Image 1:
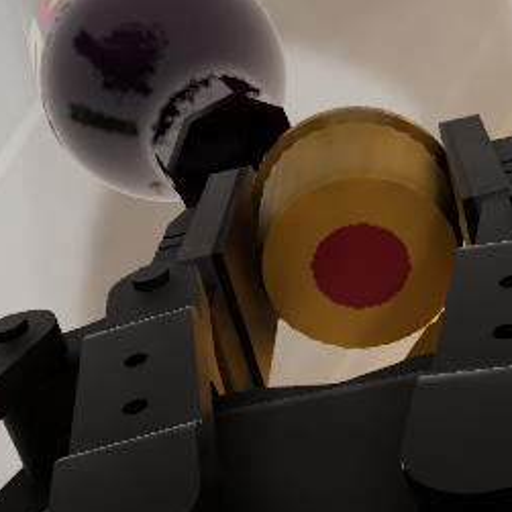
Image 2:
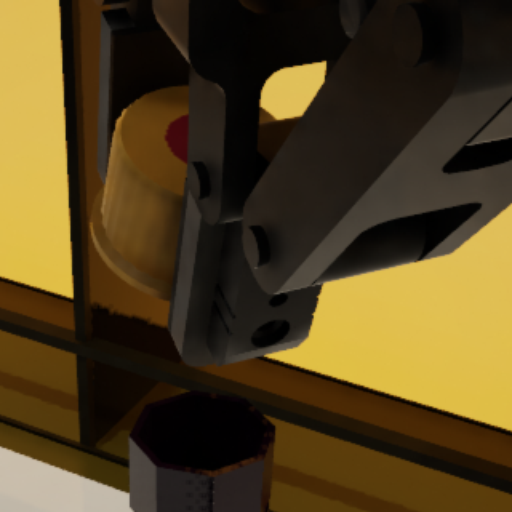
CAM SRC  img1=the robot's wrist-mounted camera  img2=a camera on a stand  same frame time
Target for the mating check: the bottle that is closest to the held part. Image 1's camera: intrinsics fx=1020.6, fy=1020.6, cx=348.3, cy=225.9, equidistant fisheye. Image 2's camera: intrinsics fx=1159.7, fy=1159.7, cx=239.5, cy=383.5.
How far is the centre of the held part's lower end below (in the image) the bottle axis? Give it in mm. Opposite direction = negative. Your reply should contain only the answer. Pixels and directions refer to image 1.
-1.8
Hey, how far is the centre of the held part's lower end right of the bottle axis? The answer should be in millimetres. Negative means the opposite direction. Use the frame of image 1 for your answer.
11.4
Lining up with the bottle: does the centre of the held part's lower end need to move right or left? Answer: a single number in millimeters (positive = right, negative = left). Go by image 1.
-11.4
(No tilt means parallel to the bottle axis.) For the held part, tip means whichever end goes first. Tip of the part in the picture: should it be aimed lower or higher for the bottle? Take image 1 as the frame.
lower
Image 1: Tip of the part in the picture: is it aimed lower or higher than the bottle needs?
higher
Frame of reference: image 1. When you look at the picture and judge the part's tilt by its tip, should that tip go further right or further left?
The tip should go further left.
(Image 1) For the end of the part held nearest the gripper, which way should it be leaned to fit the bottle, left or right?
right
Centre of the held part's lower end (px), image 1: (355,203)
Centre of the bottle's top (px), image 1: (236,161)
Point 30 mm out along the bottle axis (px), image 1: (281,215)
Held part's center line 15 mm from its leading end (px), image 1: (359,249)
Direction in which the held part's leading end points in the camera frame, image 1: [-0.03, -0.47, 0.88]
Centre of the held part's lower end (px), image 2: (187,233)
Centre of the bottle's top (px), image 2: (203,430)
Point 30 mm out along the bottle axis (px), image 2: (207,283)
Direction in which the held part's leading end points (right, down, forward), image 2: [-0.21, 0.62, 0.76]
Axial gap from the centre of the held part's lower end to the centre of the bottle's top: 33.3 mm
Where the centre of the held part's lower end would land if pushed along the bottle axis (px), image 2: (185,394)
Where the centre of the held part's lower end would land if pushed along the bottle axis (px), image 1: (295,146)
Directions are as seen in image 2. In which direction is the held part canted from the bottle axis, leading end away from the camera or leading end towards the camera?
Away
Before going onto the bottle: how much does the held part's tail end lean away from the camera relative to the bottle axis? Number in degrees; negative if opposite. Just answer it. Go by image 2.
-17
